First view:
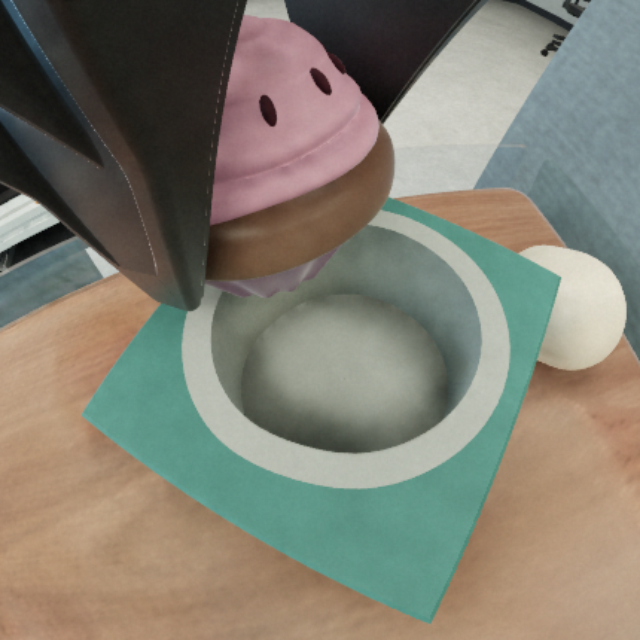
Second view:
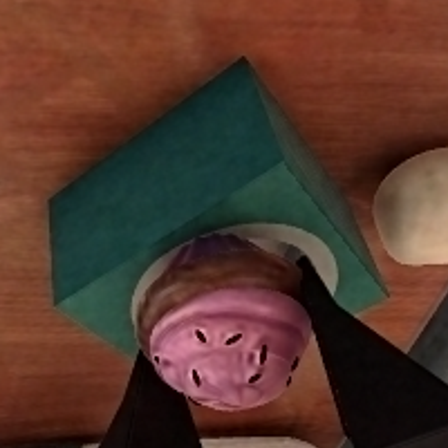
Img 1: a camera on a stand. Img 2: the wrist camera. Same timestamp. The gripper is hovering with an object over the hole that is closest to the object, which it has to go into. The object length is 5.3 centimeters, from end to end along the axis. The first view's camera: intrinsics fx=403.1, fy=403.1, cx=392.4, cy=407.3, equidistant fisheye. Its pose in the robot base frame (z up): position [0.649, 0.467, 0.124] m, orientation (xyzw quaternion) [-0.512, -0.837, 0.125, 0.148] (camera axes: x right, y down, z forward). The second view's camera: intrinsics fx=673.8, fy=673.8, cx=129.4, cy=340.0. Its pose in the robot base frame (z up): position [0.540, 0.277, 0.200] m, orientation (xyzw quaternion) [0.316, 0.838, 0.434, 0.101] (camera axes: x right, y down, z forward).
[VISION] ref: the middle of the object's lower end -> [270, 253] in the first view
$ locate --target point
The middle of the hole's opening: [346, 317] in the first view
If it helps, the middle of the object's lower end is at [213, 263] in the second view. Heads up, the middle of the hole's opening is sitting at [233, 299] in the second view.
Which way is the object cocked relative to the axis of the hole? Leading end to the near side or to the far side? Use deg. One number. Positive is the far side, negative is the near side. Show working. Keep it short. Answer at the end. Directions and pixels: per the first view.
If it were straight, the object would be seen about 44° from end-on
It's seen about 45° from end-on
Its rear end leans 45 - 44 = 1° to the far side, so its leading end points to the near side
Answer: -1
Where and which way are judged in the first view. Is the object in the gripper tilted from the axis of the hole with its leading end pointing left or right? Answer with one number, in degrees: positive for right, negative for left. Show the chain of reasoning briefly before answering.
Leading end at [270, 253]
30 mm back along its center line: [244, 139]
If it were straight, that would be at [252, 139]
The difference has a component of 8.1 px left
At about 5.81 px/mm, that's 8.1 / 5.81 = 1.4 mm
Its rear end leans asin(1.4 / 30) = 3° that way, so its leading end points right
Answer: 3
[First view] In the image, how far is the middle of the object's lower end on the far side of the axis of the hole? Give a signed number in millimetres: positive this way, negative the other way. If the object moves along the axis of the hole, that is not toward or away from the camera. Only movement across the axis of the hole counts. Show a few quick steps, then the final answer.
The first view: leading end at [270, 253], hole at [346, 317]
The second view: leading end at [213, 263], hole at [233, 299]
Let g be the gap along the axis, d the offset away from the first view's camera, and s the offset to the right in the first view
s ≈ -15.0 mm
In the first view it looks 14.4 mm out along the axis: 0.56 g + 0.82 d + 0.13 s = 14.4
In the second view it looks -12.5 mm out along the axis: 0.78 g - 0.53 d + 0.33 s = -12.5
Solving: g = 2.6 mm, d = 18.1 mm
Answer: 18.1
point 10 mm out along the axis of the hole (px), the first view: [347, 288]
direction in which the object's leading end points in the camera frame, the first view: [-0.07, 0.37, 0.93]
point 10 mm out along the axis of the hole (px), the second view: [239, 322]
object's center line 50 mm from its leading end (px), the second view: [240, 396]
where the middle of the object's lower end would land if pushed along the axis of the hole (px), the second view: [211, 257]
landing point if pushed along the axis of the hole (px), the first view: [271, 261]
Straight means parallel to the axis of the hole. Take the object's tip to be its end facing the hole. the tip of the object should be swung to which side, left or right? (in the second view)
left
